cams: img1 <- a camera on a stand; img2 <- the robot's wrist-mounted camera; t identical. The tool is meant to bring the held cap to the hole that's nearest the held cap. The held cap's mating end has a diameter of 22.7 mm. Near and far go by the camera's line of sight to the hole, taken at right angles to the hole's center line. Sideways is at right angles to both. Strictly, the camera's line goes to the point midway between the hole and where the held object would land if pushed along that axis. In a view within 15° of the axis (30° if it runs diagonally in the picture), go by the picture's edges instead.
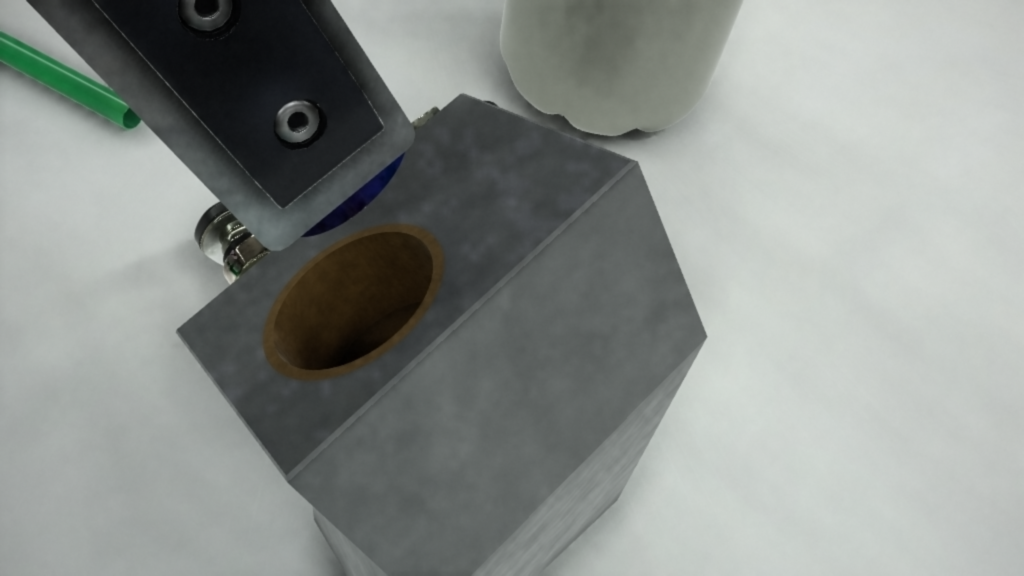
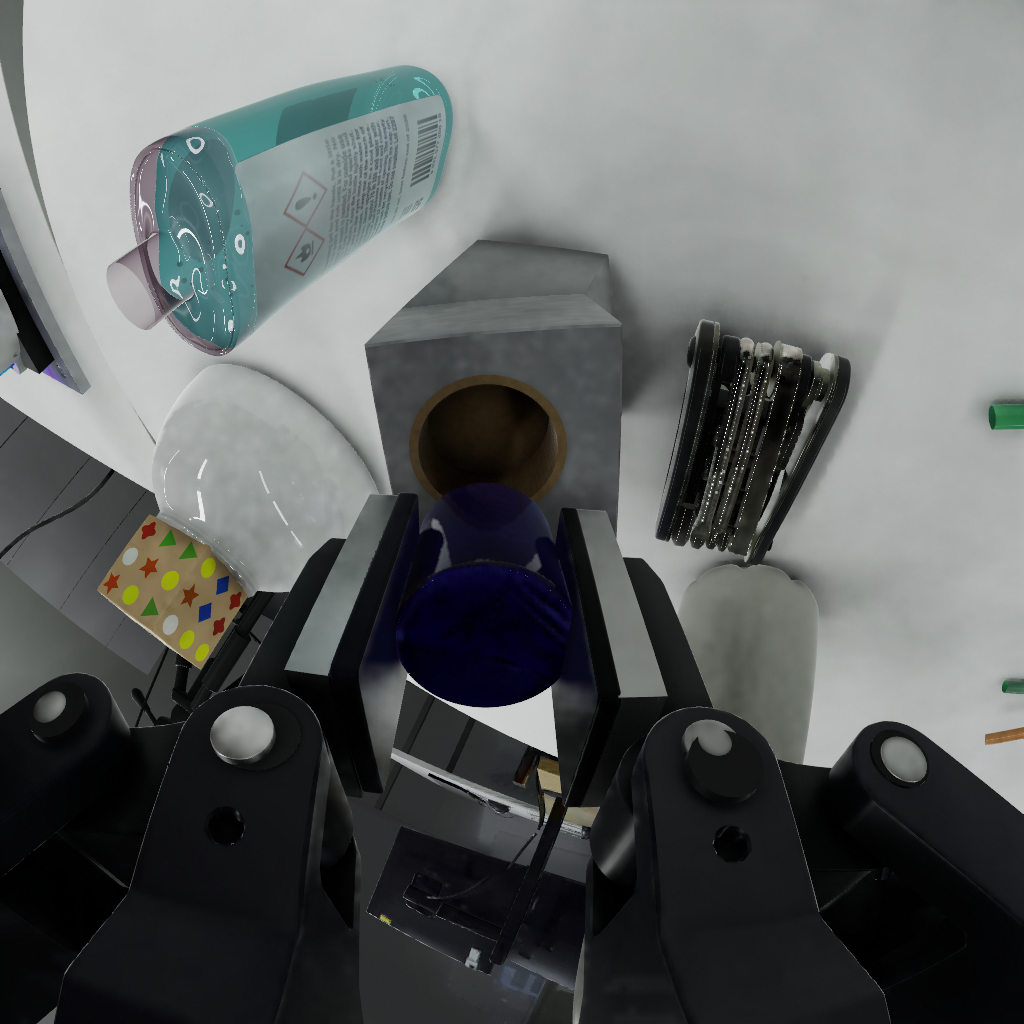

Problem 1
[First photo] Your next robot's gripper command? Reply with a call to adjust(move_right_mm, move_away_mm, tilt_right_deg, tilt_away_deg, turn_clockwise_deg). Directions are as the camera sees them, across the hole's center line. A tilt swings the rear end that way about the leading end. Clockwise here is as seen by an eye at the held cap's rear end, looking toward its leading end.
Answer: adjust(-9.0, -0.2, 8, 0, 0)
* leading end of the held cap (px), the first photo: (341, 173)
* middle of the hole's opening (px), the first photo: (351, 296)
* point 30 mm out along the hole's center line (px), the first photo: (228, 139)
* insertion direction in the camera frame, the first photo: [0.39, 0.66, 0.65]
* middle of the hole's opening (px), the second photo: (487, 451)
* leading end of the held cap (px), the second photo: (485, 543)
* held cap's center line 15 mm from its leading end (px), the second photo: (485, 592)
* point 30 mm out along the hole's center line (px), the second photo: (487, 544)
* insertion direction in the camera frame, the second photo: [-0.04, -0.53, 0.85]
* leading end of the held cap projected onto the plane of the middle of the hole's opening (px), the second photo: (485, 492)
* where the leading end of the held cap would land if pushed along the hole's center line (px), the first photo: (401, 260)
